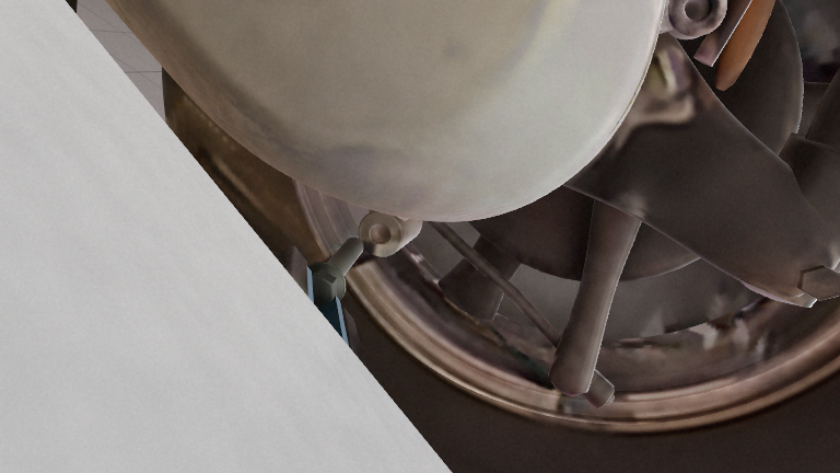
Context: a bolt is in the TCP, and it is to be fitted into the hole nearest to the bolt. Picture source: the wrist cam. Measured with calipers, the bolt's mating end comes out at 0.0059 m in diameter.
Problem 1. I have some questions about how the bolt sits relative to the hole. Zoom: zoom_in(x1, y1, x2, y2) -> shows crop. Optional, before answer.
zoom_in(300, 180, 410, 290)
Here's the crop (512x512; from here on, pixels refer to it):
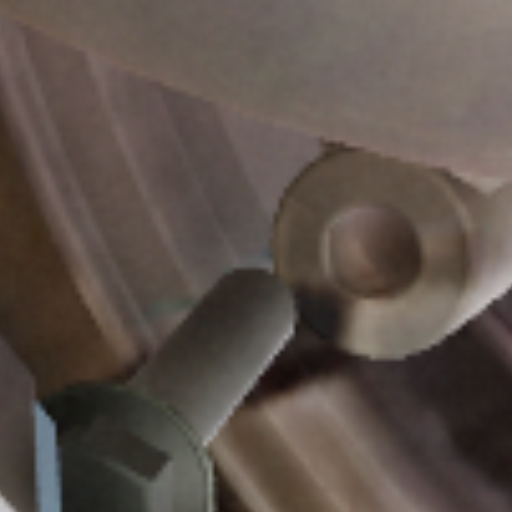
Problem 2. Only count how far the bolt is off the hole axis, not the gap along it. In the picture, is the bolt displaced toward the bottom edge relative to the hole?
Yes
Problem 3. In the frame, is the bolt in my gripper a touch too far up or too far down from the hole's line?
down
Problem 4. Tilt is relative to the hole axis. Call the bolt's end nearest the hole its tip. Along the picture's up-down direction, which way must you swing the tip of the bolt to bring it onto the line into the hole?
Downward
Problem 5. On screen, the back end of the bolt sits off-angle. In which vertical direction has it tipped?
Down
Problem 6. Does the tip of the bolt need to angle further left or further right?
Further right
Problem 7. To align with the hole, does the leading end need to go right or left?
right
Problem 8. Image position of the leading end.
(254, 307)
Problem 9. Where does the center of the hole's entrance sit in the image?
(372, 254)
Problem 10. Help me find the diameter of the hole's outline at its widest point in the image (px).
94 px
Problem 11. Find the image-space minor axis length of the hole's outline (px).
87 px
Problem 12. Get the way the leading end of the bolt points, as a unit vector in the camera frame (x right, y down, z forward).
[0.15, -0.28, 0.95]
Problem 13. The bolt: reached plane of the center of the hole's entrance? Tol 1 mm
no
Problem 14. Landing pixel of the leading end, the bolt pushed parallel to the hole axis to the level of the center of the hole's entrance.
(311, 268)
